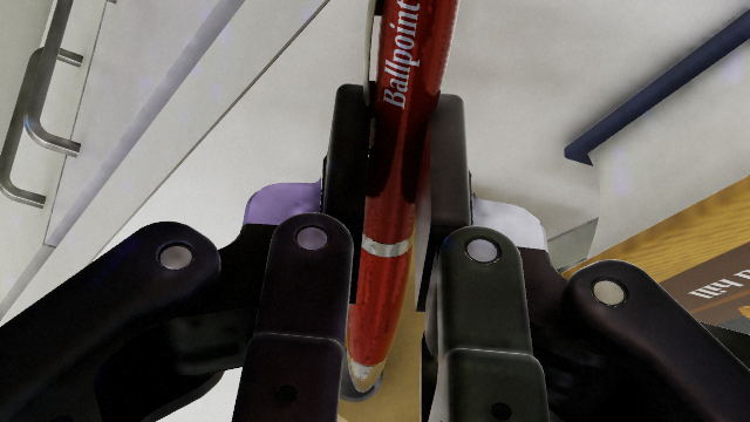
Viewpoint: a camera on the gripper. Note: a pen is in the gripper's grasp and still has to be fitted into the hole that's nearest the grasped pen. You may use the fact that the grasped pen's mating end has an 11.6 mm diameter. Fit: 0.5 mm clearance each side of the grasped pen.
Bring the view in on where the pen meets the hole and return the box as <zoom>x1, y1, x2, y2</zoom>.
<zoom>250, 210, 460, 420</zoom>
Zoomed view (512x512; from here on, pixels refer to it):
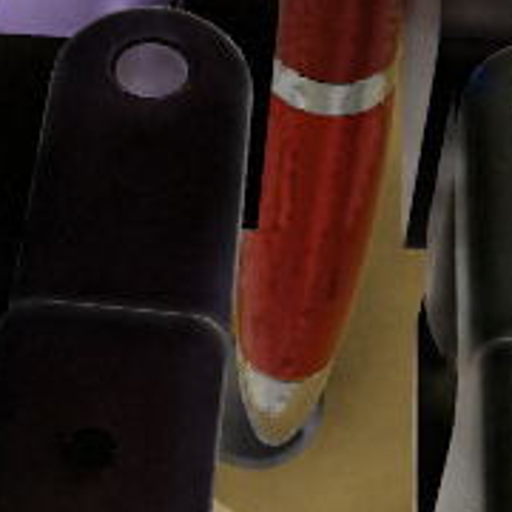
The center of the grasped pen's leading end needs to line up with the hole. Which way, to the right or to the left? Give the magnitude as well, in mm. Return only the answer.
left, 1.9 mm
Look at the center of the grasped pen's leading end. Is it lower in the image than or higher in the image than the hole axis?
lower
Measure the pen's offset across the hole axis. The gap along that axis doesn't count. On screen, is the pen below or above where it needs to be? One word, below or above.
below
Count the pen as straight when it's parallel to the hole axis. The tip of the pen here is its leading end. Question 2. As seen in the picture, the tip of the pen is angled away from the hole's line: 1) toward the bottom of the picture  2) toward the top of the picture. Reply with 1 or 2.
1
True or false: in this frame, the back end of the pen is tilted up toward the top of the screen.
True
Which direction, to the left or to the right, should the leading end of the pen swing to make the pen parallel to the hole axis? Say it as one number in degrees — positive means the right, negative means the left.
4
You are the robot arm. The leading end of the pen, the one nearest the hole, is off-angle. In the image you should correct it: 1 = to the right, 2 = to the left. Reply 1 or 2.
1
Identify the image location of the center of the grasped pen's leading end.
(273, 431)
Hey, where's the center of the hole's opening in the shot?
(255, 400)
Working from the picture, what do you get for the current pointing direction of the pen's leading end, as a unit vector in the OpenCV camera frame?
[-0.10, 0.73, 0.67]
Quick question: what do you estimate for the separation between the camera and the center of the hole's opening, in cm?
22.0 cm
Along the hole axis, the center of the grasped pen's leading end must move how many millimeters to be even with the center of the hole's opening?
Can't tell exactly from nearly end-on: about 0 to 6 mm. A look from the side would help.
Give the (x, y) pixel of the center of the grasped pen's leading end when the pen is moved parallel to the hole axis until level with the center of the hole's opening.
(273, 435)
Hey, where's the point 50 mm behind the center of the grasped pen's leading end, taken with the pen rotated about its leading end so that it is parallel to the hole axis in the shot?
(288, 280)
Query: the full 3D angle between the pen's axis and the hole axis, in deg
22 degrees
